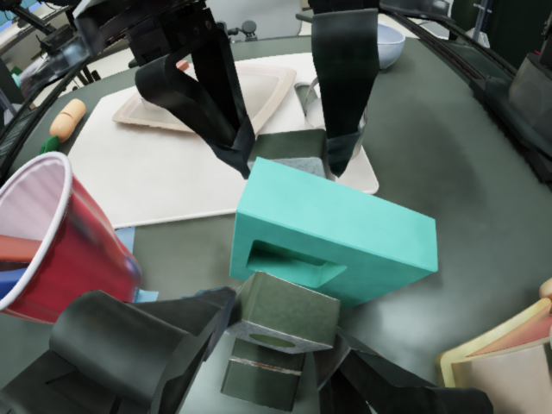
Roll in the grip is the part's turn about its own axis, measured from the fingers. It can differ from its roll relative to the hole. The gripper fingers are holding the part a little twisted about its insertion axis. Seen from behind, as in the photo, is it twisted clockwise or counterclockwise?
Clockwise
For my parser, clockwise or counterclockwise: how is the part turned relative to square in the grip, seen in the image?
clockwise
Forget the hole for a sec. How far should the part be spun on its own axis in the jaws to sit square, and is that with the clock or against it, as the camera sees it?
8 degrees against the clock
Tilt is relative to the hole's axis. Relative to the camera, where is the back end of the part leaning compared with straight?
Toward the camera
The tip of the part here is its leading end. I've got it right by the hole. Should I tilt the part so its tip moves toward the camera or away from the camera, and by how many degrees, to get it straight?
Tip toward the camera, 7°
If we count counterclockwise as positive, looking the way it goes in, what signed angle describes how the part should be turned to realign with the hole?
10°
